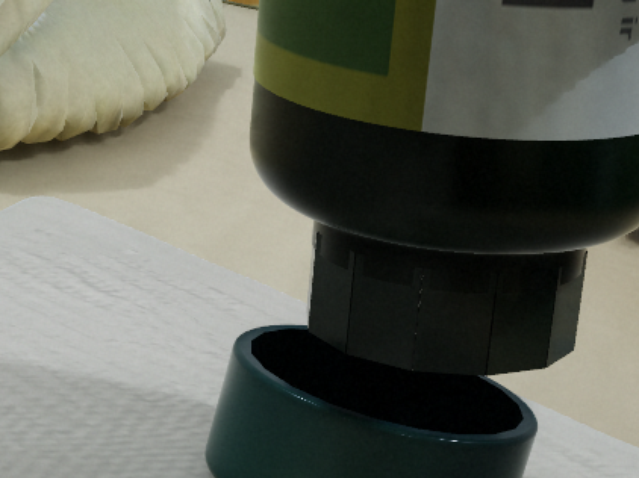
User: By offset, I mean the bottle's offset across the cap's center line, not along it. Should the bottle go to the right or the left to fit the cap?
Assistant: It should go to the left.

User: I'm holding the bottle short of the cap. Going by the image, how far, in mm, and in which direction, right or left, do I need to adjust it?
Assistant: 4.3 mm, left

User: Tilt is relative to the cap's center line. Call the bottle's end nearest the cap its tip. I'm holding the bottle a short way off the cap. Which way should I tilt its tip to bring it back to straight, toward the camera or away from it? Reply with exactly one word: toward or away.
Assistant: toward

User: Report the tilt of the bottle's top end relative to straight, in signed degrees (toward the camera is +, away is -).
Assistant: +4°

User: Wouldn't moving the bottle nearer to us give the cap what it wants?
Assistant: Yes

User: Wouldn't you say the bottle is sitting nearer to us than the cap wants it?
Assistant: No

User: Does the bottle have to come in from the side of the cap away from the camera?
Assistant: Yes

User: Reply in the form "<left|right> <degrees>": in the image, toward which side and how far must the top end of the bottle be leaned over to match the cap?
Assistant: right 9

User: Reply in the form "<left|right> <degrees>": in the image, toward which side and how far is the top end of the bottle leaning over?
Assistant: left 9

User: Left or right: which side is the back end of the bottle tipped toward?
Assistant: Left
